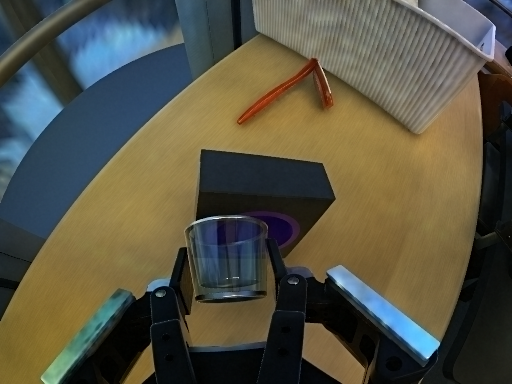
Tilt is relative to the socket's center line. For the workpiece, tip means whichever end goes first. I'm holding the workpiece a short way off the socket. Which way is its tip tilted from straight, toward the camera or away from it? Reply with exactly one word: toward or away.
toward
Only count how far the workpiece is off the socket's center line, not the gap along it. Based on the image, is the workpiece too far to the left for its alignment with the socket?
Yes
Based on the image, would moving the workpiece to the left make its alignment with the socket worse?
Yes
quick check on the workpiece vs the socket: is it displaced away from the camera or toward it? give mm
toward the camera, 20 mm
